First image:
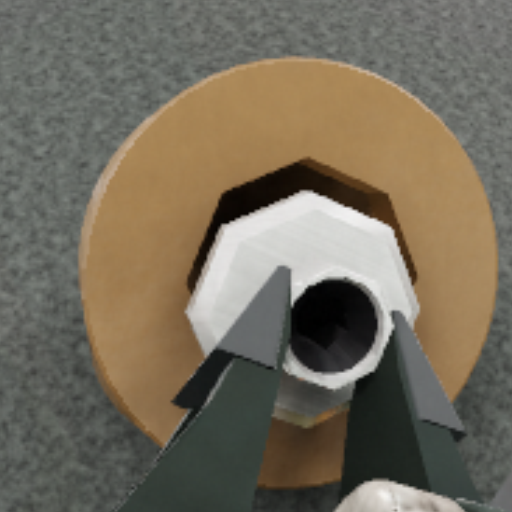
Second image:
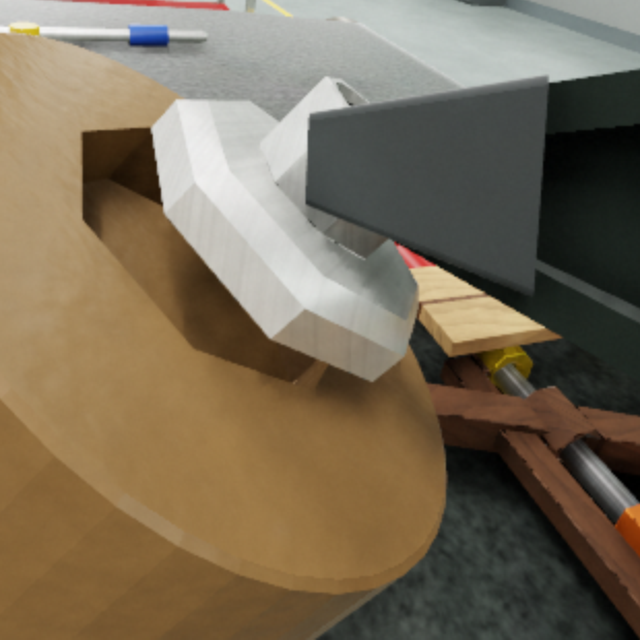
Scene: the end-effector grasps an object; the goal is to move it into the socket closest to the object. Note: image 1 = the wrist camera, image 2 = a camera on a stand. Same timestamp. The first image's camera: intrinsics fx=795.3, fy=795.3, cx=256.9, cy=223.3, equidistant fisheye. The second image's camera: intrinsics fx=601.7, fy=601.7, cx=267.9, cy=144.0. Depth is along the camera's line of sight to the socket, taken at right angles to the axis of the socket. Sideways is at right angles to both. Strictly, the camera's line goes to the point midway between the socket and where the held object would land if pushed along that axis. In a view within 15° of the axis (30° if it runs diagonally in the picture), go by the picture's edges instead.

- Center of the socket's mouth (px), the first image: (307, 279)
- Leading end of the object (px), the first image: (301, 308)
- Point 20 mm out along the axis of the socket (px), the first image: (337, 290)
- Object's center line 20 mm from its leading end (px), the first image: (330, 326)
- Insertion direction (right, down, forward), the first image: [-0.24, -0.04, 0.97]
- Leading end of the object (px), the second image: (276, 235)
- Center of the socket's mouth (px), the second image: (219, 238)
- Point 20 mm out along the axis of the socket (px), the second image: (303, 151)
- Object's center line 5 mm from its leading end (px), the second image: (299, 214)
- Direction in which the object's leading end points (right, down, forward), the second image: [-0.67, 0.68, 0.28]
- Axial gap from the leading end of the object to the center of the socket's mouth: 8 mm
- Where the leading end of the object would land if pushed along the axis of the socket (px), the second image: (242, 270)
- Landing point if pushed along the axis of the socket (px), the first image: (290, 303)
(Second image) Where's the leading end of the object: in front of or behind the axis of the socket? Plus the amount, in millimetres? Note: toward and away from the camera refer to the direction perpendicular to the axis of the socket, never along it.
In front, 2 mm
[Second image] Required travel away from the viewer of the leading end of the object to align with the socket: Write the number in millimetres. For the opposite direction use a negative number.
2
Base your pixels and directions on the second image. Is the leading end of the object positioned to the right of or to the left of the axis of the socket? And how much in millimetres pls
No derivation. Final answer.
Right, 6 mm
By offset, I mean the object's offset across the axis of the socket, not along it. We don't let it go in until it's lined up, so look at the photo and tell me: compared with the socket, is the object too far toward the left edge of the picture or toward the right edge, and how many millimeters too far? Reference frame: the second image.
Toward the right edge, 6 mm
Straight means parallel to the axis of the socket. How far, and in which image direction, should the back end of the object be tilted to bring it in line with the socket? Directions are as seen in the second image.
2° to the left
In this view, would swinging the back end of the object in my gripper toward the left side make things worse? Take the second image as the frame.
No
